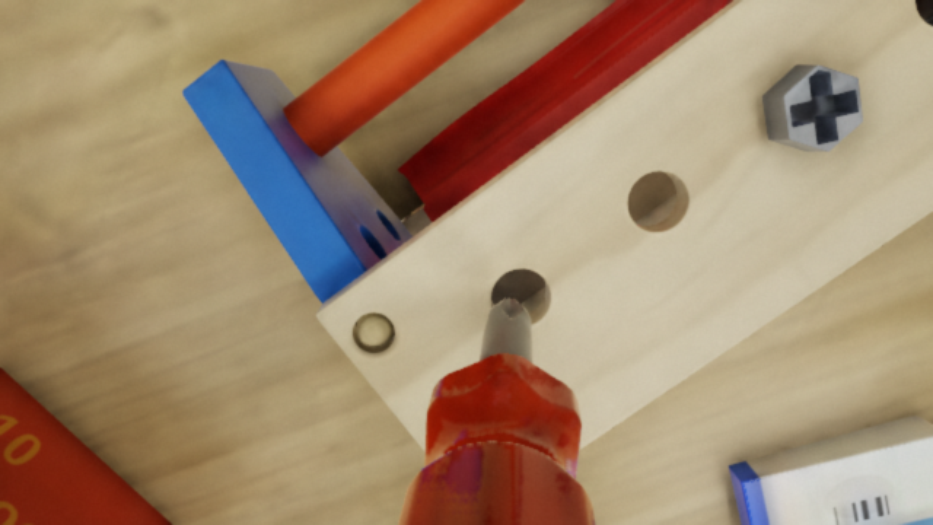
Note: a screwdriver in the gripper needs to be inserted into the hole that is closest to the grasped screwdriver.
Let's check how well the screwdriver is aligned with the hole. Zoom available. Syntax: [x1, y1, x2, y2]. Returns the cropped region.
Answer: [410, 210, 580, 380]
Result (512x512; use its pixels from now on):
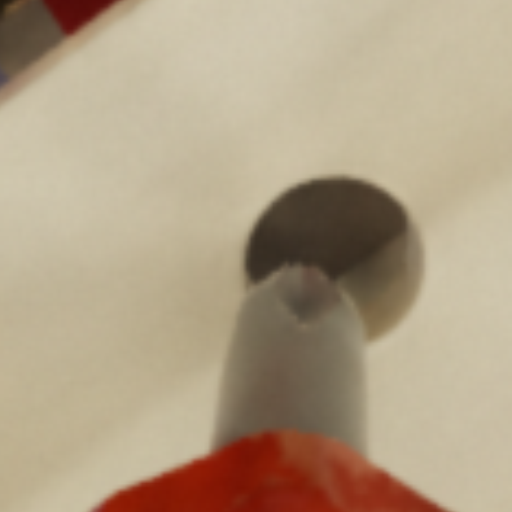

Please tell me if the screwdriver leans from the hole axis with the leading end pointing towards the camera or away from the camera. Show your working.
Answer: If it were straight, the screwdriver would be seen about 17° from end-on
It's seen about 21° from end-on
Its back end leans 21 - 17 = 4° away from the camera, so its leading end points towards the camera
Answer: towards

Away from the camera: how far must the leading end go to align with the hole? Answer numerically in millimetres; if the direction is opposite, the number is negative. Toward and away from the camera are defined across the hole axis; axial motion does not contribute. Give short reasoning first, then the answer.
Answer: Leading end at (299, 286), hole at (334, 264)
Gap along the axis ≈ 8.9 mm
Pushed straight in, it lands at (289, 257)
Its miss has a component of 22.1 px towards the camera
Scale that way ≈ 11.71 px/mm
Offset = 22.1 / 11.71 = 1.9 mm
Answer: +1.9

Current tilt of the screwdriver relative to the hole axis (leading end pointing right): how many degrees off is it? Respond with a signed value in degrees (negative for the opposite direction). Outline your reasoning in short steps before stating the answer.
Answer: Leading end at (299, 286)
30 mm back along its center line: (289, 454)
If it were straight, that would be at (339, 415)
The difference has a component of 60.4 px left
At about 15.55 px/mm, that's 60.4 / 15.55 = 3.9 mm
Its back end leans asin(3.9 / 30) = 7° that way, so its leading end points right
Answer: +7

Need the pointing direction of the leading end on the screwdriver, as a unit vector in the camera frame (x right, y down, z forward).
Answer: [0.08, -0.30, 0.95]
